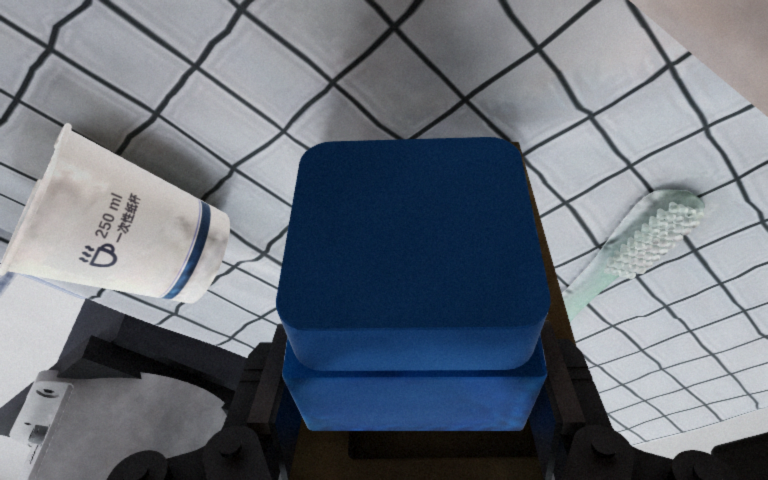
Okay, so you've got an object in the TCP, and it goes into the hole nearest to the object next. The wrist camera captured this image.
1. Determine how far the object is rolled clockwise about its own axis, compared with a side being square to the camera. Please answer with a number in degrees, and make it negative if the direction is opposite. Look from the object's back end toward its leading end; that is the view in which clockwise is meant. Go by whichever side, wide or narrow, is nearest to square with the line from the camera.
0

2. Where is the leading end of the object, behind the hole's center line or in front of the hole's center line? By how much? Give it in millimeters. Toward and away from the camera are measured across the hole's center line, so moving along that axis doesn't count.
In front, 2.2 mm

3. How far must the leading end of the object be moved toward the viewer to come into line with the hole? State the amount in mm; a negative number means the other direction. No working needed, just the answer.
-2.2

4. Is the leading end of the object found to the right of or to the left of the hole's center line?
Left

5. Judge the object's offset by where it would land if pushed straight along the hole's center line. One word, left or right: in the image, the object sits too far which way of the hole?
left

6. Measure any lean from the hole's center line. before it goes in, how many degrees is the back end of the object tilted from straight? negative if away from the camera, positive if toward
+3°

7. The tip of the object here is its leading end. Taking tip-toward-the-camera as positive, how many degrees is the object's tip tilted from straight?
-3 degrees

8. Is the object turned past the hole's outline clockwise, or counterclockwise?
clockwise

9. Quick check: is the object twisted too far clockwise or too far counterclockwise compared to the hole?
clockwise

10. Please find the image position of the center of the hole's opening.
[447, 359]

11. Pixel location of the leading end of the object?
[412, 333]

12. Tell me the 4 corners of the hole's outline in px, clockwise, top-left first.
[354, 283], [526, 280], [567, 456], [347, 459]

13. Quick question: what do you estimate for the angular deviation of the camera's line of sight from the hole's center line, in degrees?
29 degrees

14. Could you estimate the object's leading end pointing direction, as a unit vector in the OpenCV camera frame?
[0.05, 0.62, 0.78]

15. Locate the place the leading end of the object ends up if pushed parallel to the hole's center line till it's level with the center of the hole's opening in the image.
[411, 360]
